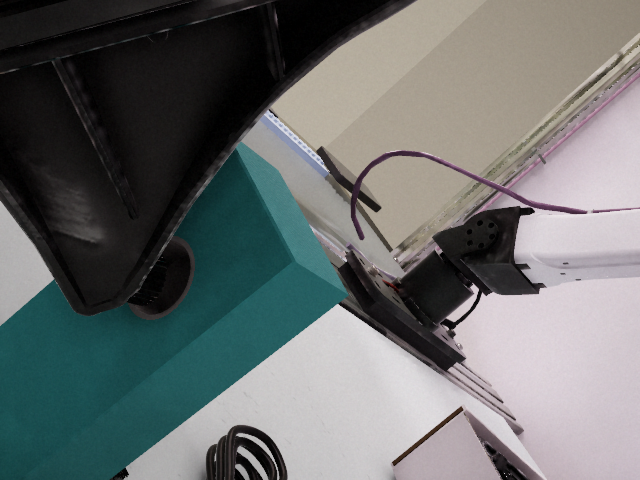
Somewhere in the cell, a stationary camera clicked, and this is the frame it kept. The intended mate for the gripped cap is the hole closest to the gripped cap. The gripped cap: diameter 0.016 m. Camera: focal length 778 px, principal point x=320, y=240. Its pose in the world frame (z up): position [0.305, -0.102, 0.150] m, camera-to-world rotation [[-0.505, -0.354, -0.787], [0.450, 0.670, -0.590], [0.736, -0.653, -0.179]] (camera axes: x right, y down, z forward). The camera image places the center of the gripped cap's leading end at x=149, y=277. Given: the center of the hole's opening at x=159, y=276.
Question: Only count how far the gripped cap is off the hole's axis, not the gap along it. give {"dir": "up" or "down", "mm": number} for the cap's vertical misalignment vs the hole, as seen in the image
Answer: {"dir": "down", "mm": 1}

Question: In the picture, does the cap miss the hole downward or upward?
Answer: It misses downward in the picture.

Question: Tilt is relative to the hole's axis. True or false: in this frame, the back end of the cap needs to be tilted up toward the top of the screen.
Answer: True

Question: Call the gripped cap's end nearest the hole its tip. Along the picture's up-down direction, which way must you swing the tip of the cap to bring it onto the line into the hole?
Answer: Downward

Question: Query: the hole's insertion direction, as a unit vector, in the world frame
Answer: [-1.00, 0.00, 0.00]

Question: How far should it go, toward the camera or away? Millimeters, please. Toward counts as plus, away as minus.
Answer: +1 mm

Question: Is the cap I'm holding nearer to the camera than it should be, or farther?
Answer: It's farther than it should be.

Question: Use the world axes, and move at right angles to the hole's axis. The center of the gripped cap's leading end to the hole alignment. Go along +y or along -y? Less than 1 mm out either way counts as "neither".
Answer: neither

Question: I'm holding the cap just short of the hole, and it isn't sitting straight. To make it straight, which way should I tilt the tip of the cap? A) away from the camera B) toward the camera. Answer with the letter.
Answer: A

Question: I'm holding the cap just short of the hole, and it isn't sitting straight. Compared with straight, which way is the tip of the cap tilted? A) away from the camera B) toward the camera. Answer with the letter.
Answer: B
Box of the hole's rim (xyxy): [129, 240, 190, 314]
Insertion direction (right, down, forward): [0.51, 0.35, 0.79]
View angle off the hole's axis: 47°
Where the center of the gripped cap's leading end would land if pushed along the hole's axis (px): x=154, y=280
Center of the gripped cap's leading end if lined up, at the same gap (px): x=155, y=274
